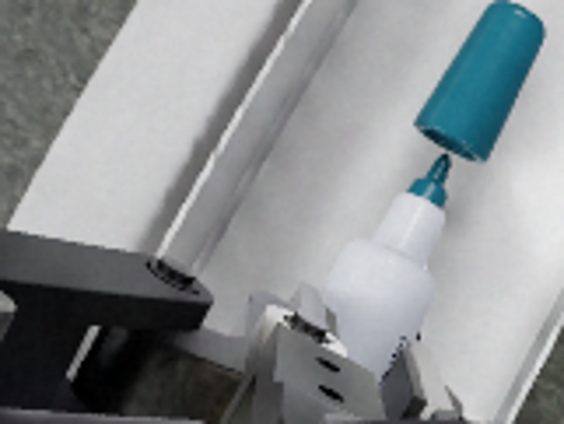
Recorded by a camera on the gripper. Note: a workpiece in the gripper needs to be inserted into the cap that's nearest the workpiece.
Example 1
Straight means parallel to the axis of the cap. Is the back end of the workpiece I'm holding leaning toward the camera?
Yes.

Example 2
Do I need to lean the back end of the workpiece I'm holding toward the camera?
No.

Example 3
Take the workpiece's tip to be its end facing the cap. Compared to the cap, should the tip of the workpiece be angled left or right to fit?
Right.

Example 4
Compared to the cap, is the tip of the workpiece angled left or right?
Left.

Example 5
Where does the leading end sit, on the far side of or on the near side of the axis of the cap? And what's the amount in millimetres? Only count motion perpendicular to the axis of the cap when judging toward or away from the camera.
Can't tell exactly from this view: probably between 3.0 mm to the near side and 15.0 mm to the far side. A closer look or another angle would help.

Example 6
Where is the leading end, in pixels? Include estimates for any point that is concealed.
[448, 152]

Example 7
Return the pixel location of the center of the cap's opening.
[448, 144]

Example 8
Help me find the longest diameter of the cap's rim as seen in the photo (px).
61

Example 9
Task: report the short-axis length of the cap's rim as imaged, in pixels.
9

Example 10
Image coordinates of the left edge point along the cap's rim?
[421, 130]

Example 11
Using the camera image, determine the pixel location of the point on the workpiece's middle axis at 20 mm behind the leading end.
[403, 242]

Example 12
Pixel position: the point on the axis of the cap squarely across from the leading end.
[445, 150]

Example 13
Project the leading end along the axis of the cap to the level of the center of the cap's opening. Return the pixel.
[451, 146]

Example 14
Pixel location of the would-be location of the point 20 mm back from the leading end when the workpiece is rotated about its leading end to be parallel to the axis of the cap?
[398, 244]
